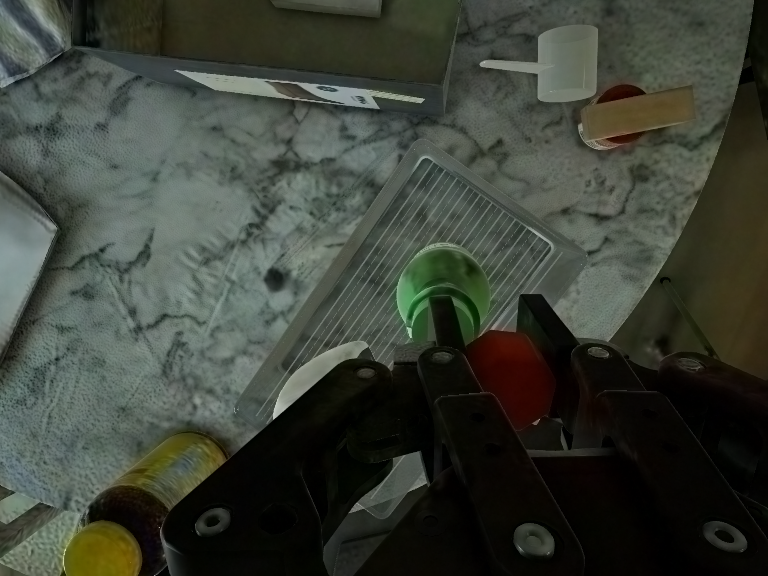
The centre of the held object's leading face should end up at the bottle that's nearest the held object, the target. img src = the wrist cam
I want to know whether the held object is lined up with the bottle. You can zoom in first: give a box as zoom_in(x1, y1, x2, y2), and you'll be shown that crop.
zoom_in(370, 250, 630, 510)
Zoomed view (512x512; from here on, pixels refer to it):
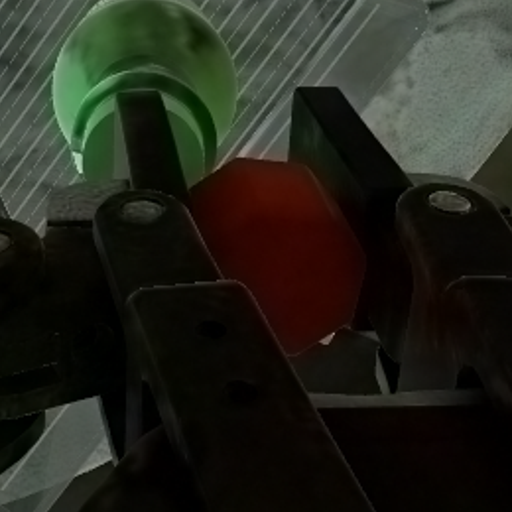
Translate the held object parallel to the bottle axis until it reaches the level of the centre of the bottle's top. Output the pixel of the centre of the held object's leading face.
(233, 172)
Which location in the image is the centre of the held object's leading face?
(255, 232)
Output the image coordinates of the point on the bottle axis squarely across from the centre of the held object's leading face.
(141, 221)
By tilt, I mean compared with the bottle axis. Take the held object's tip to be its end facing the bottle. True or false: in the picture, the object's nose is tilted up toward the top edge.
True
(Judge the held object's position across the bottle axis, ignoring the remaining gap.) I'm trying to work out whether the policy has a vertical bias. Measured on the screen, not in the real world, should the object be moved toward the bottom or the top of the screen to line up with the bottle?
Top
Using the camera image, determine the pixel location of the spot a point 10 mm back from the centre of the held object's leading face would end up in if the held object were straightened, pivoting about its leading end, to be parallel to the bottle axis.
(264, 253)
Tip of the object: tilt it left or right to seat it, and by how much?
Right by 7°
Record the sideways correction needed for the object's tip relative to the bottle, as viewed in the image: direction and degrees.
Right, 7°
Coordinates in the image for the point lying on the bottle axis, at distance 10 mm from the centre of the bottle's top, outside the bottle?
(142, 177)
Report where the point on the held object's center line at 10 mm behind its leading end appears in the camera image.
(272, 272)
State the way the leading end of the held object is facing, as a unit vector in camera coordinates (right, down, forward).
[-0.01, -0.39, 0.92]
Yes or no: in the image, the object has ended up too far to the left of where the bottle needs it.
No
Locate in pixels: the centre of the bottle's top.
(142, 164)
